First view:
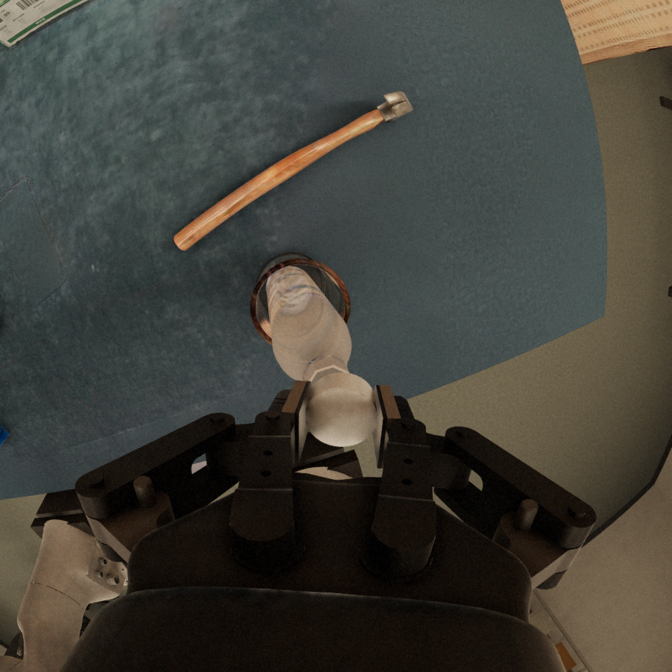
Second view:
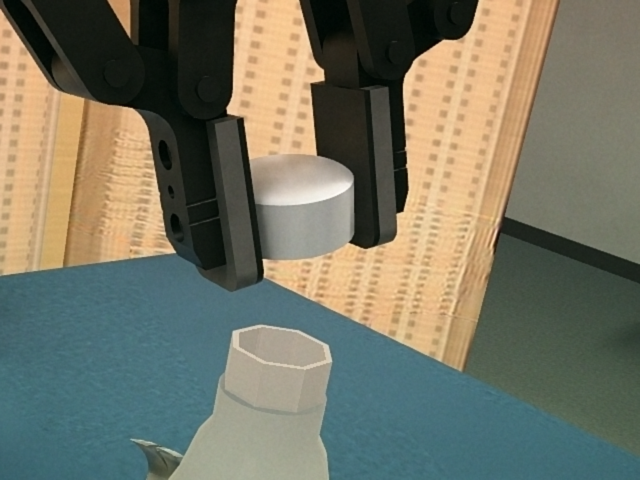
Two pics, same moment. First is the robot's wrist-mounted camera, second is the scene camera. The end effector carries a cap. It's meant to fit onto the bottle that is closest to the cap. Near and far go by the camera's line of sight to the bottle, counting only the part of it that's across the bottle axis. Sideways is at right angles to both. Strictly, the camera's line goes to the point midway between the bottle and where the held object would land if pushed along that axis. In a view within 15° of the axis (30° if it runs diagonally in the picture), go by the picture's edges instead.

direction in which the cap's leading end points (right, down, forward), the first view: [0.05, -0.35, 0.93]
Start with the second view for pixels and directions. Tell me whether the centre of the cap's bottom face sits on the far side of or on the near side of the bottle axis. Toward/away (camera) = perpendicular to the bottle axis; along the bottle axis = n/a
far side
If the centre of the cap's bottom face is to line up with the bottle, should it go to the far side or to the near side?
near side
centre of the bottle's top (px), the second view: (281, 346)
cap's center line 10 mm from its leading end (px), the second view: (287, 191)
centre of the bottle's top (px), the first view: (329, 386)
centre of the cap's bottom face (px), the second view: (288, 231)
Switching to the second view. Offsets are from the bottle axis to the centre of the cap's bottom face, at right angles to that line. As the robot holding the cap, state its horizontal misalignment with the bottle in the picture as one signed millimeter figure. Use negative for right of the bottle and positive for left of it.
+3.6 mm
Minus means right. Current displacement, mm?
3.6 mm
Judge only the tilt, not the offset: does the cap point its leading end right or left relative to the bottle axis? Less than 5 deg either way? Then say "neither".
right
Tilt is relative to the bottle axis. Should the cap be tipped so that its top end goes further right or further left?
right
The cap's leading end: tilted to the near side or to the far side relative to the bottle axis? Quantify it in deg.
far side, 10 deg
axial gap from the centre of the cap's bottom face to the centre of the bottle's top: 26.4 mm
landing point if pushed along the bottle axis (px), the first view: (330, 376)
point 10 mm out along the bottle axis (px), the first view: (333, 396)
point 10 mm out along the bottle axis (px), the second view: (289, 306)
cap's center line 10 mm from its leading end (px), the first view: (341, 414)
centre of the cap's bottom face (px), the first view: (341, 402)
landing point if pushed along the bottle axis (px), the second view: (268, 335)
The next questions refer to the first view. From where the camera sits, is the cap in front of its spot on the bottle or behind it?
in front
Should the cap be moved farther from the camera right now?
Yes
